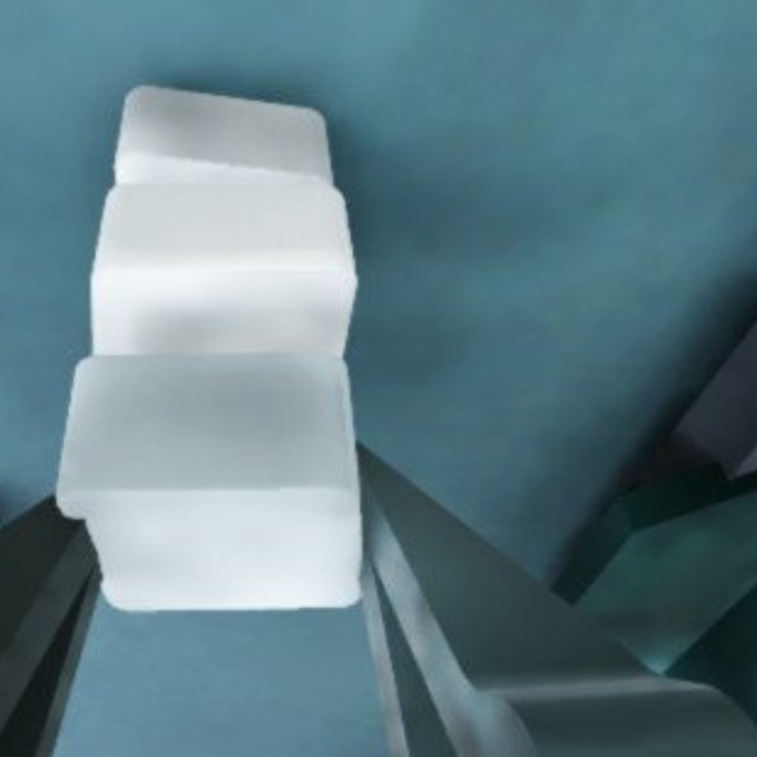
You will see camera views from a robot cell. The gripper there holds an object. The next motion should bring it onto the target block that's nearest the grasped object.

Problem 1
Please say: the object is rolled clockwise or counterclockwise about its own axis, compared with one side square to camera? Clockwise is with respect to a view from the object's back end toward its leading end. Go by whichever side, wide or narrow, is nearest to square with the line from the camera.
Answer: counterclockwise
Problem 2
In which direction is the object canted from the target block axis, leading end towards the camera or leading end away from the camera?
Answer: towards
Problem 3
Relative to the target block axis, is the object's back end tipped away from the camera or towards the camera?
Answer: away
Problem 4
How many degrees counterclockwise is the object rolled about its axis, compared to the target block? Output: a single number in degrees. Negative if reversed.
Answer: 6
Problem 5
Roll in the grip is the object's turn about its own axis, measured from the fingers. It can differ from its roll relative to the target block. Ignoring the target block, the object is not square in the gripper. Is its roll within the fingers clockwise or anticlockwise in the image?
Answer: Anticlockwise
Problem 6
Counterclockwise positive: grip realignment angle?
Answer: -6°
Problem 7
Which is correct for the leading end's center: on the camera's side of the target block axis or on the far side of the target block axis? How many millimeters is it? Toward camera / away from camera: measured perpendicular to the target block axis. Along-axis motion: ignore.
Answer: 5 mm to the far side
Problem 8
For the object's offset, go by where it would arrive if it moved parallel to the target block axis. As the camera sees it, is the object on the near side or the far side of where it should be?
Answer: the far side
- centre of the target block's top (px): [215, 361]
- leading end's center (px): [224, 422]
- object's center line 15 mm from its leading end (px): [223, 512]
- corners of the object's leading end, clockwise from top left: [71, 353], [352, 340], [350, 479], [123, 487]
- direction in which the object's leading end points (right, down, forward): [0.01, -0.72, 0.69]
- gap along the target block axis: 8 mm
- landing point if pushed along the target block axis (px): [225, 383]
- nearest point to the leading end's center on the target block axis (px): [214, 401]
